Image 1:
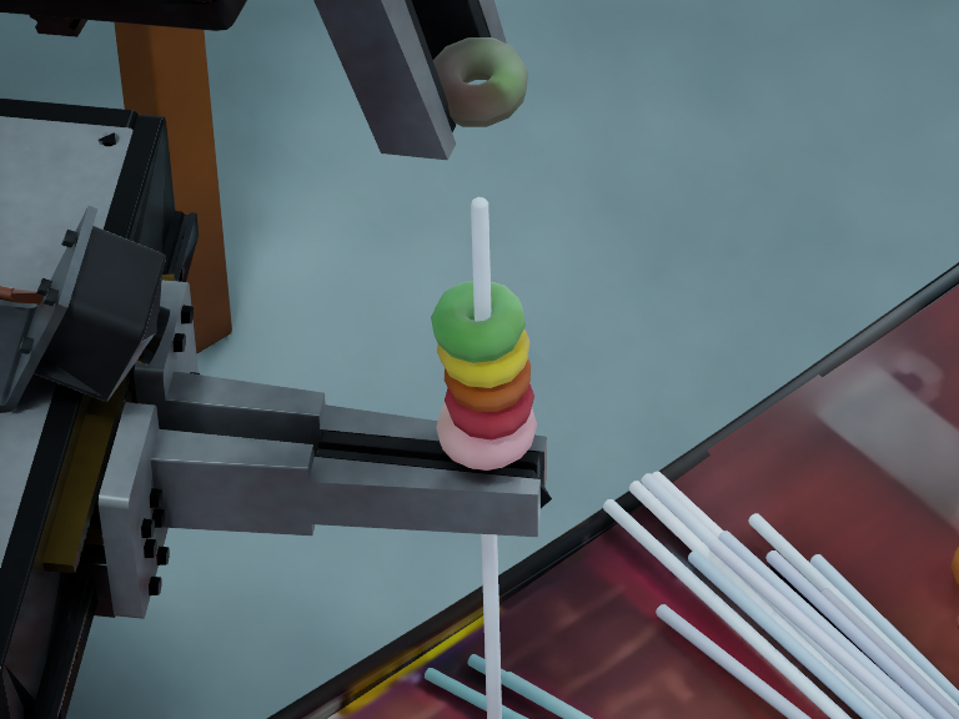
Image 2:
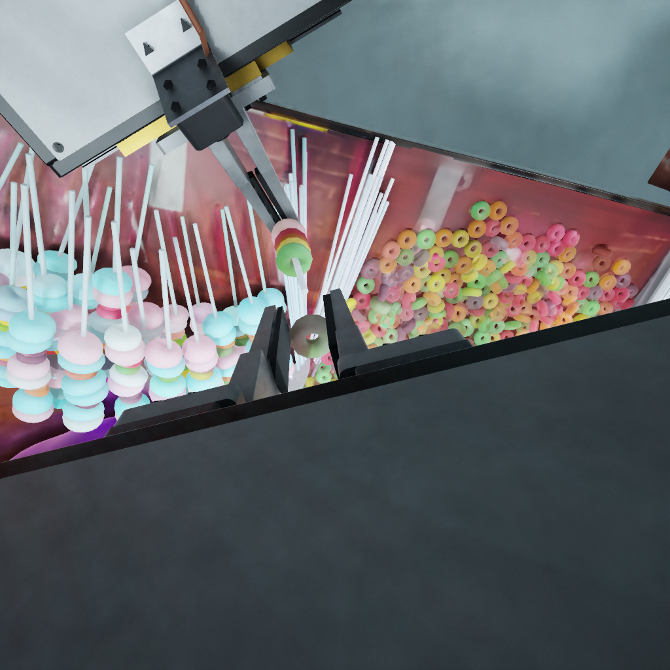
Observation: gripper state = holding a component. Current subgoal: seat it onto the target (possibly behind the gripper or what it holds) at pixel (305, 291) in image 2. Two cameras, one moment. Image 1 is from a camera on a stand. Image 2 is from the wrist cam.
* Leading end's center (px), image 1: (479, 96)
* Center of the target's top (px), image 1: (479, 201)
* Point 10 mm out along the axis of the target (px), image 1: (479, 162)
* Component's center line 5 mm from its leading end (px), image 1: (476, 77)
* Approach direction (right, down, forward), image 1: [0.01, 0.69, 0.73]
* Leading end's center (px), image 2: (311, 331)
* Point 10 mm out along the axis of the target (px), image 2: (308, 303)
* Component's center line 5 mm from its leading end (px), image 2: (312, 338)
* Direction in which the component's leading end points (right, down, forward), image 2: [-0.10, -0.55, 0.83]
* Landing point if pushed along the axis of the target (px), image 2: (300, 295)
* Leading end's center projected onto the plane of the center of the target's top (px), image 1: (481, 211)
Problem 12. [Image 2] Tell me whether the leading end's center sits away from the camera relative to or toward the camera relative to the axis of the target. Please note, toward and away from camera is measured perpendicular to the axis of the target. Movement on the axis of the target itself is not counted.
Away
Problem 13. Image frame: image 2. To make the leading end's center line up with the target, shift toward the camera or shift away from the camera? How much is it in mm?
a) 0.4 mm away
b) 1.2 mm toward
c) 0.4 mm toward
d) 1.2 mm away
b
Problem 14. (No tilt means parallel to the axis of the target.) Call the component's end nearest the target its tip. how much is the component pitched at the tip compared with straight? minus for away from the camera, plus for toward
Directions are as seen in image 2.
-3°
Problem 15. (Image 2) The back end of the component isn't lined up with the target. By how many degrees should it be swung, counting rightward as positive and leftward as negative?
+6°
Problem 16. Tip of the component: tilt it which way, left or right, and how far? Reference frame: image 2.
6° to the left
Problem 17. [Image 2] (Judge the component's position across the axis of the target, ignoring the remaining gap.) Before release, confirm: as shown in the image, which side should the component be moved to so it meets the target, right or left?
Right
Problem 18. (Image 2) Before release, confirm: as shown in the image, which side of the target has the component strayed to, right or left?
Left
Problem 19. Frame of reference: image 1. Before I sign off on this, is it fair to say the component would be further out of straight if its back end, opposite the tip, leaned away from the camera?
No
